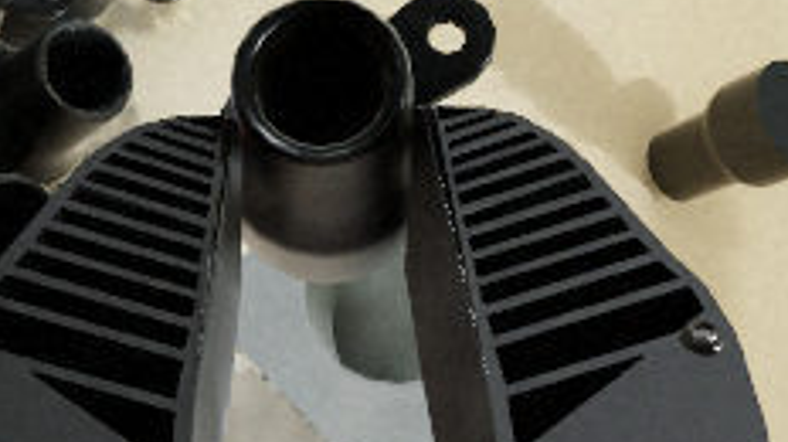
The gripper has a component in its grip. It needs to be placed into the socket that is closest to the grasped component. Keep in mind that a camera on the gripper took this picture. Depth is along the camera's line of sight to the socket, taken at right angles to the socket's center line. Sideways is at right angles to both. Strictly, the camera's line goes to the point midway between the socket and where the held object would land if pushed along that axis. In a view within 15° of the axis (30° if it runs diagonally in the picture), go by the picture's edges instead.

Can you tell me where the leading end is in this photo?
(329,178)

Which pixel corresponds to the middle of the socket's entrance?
(399,286)

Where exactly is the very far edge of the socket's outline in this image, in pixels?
(352,207)

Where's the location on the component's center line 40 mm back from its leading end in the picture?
(321,81)

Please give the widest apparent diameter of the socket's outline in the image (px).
194 px

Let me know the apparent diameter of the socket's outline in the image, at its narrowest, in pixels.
185 px

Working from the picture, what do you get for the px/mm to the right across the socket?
7.0

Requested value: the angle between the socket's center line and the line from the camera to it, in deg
16.0 degrees

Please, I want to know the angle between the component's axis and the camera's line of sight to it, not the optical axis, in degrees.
14.3 degrees

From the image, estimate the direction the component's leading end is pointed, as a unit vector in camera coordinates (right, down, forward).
[-0.01, 0.34, 0.94]

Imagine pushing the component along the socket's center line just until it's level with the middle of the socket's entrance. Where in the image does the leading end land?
(378,259)

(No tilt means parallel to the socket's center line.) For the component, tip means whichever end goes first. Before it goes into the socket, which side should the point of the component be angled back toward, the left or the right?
It should be angled back toward the right.

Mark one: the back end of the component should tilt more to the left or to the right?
left

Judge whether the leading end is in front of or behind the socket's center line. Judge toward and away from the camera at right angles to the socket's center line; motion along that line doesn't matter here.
Behind

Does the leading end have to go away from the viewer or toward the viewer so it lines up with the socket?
Toward

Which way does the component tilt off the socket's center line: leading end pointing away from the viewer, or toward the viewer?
Away

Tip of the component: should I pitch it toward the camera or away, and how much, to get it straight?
Toward, 7.3°

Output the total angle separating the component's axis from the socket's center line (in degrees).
9.6 degrees
